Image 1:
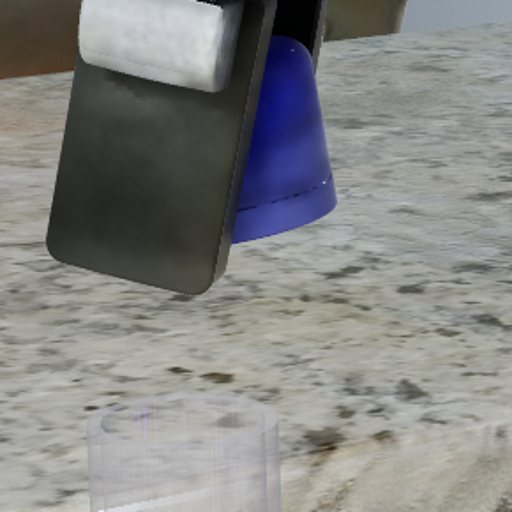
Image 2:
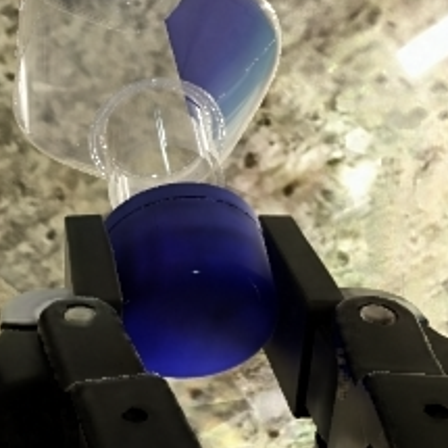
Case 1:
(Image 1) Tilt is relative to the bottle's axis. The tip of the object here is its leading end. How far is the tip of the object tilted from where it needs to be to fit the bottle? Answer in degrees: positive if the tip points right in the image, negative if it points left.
+8°
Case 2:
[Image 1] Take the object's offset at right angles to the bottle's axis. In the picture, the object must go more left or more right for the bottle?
More left
